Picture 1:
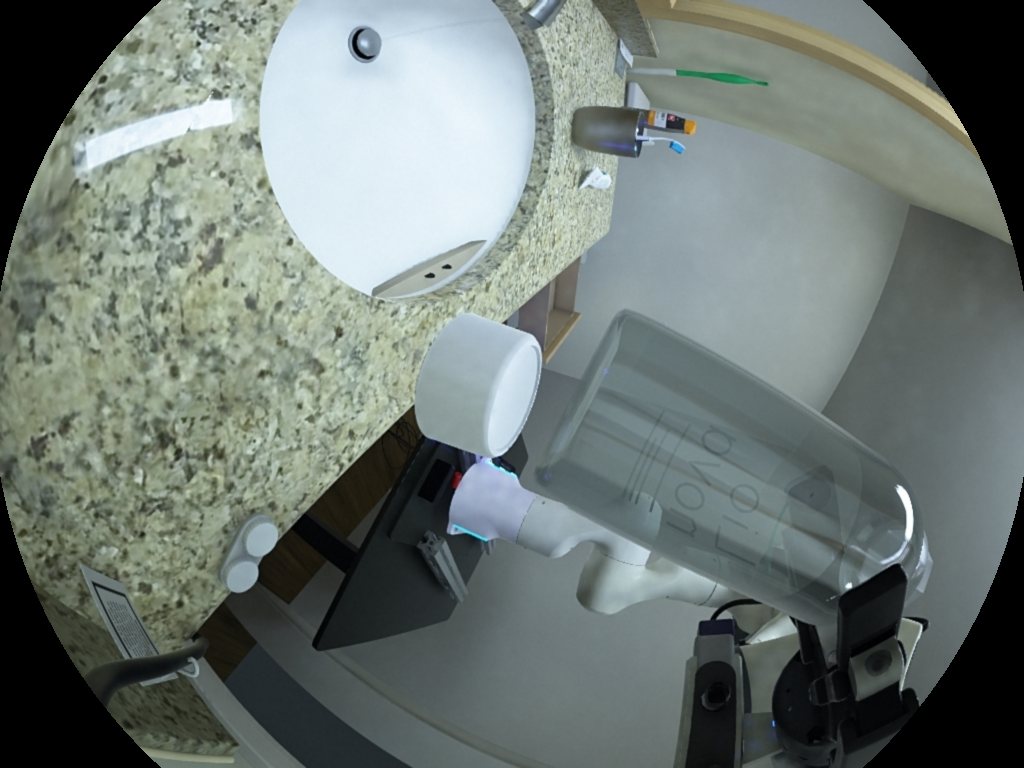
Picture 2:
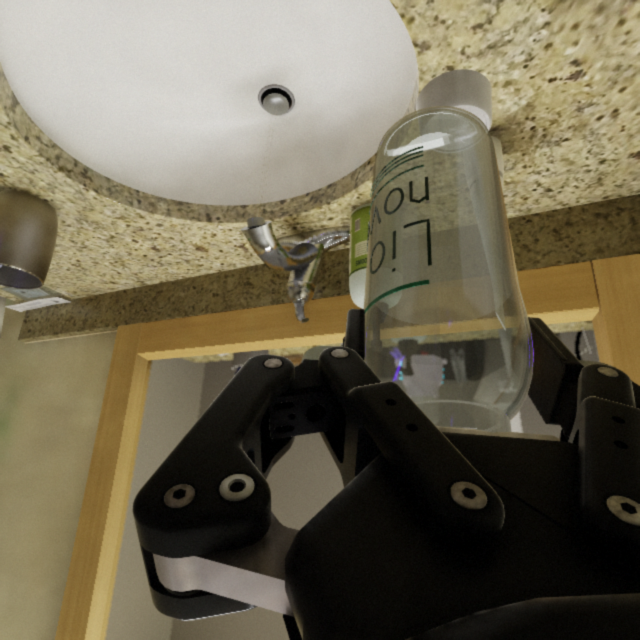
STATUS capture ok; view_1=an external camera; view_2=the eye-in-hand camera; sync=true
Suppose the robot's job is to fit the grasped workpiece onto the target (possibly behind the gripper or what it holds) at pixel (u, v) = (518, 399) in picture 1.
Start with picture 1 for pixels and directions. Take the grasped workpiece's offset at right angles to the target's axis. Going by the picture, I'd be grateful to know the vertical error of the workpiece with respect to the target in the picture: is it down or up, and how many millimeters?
Up, 6.2 mm
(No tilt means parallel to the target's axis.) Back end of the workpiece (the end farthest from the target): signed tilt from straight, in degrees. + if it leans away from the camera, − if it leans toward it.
6°
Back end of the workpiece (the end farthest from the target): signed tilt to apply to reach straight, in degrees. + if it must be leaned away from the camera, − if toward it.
-6°
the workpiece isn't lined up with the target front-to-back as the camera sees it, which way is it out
back, away from the camera
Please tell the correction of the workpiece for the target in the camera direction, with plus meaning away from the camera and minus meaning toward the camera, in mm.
-10.2 mm
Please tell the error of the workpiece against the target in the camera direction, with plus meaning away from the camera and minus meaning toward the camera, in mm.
+10.2 mm
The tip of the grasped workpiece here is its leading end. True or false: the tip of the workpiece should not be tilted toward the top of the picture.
True
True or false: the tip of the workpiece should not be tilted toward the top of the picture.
True
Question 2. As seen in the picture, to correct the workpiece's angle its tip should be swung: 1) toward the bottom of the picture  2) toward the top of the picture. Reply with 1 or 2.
1
